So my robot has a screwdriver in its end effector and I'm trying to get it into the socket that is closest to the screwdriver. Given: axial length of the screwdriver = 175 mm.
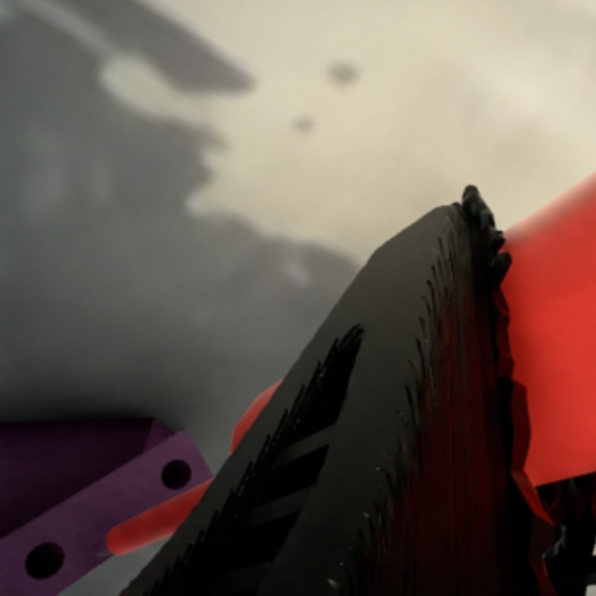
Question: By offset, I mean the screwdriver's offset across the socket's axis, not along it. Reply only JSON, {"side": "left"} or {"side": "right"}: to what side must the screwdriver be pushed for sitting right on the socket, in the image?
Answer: {"side": "left"}
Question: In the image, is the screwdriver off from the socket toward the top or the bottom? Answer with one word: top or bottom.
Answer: top
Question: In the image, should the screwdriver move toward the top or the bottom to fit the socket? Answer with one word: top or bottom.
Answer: bottom
